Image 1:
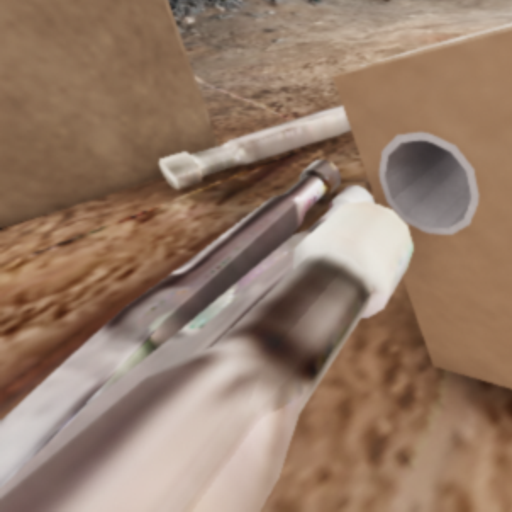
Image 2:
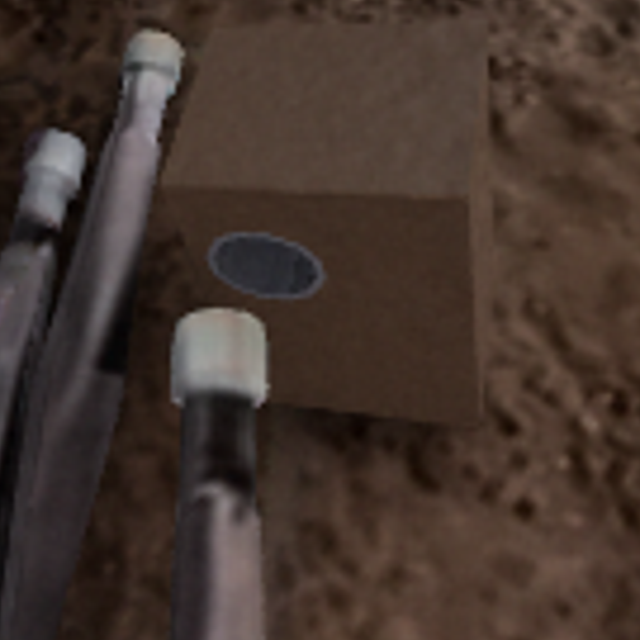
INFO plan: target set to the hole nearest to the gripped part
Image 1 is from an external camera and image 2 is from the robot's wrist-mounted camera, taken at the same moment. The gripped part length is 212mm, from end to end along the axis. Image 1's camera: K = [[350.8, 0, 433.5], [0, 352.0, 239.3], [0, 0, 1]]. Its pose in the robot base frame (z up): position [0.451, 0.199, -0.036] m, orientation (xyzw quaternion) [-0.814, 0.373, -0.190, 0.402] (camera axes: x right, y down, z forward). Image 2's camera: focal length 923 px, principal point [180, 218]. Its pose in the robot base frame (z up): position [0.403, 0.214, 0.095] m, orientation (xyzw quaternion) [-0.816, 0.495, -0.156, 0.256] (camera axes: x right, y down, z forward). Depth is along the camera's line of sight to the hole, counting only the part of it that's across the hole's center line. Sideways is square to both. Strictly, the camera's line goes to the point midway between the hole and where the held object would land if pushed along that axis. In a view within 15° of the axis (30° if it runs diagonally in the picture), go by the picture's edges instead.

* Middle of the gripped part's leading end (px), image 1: [373, 237]
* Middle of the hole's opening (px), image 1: [425, 187]
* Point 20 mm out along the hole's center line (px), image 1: [375, 231]
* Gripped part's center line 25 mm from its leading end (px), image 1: [314, 309]
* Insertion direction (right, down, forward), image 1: [0.47, -0.53, 0.71]
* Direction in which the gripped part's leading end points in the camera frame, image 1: [0.26, -0.49, 0.83]
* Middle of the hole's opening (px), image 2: [264, 267]
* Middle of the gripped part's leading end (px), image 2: [219, 328]
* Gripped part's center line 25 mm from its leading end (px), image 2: [218, 431]
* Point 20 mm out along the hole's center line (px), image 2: [244, 347]
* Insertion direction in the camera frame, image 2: [0.26, -0.79, 0.55]
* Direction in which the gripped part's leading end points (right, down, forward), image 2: [0.04, -0.76, 0.65]
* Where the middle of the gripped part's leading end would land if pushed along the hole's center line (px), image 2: [232, 281]
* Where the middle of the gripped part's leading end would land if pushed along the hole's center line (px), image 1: [402, 211]
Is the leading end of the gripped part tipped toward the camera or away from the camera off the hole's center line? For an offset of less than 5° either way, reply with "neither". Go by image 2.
Away
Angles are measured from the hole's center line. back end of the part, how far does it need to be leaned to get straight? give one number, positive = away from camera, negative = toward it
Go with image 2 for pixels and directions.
+7°
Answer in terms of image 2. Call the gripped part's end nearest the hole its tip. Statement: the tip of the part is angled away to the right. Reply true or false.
false
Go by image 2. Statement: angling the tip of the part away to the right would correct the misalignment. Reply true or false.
true
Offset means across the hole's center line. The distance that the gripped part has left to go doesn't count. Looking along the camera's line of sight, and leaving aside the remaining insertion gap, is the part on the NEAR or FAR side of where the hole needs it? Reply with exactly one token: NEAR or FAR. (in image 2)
FAR
